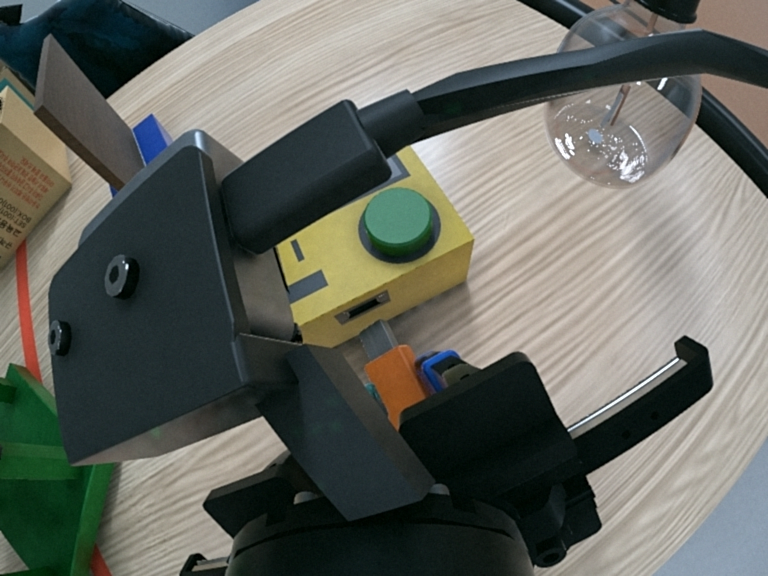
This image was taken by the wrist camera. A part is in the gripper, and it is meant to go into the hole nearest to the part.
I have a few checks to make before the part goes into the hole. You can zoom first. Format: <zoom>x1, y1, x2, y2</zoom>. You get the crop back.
<zoom>310, 280, 480, 450</zoom>
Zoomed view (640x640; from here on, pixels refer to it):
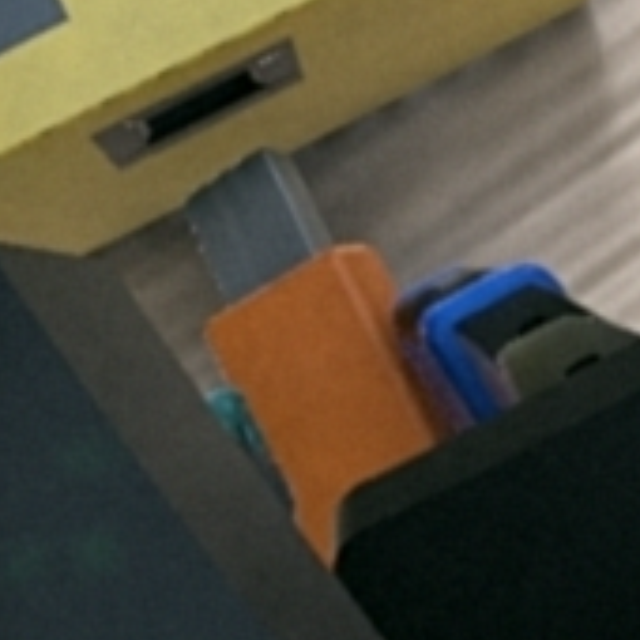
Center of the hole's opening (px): (201, 106)
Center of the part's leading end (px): (231, 171)
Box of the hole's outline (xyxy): [134, 65, 264, 145]
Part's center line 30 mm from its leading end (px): (348, 414)
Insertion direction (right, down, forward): [-0.43, -0.83, 0.36]
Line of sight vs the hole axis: 70°
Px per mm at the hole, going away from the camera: 3.1
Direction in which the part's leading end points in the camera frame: [-0.42, -0.84, 0.33]
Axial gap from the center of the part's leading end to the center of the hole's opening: 7.0 mm
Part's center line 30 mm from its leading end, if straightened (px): (351, 411)
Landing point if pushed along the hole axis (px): (205, 118)

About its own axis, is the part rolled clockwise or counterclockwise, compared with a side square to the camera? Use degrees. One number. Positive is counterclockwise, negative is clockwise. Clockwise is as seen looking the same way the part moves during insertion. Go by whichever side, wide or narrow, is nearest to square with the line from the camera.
28

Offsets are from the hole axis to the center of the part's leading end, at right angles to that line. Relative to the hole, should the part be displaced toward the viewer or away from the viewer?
Toward the viewer

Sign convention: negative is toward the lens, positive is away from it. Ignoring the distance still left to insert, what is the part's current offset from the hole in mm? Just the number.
4.2

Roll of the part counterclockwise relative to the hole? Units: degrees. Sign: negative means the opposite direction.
27

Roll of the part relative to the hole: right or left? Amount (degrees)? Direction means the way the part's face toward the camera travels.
Left, 27°

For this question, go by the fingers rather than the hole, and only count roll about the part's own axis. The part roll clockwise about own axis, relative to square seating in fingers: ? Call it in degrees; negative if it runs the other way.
-14
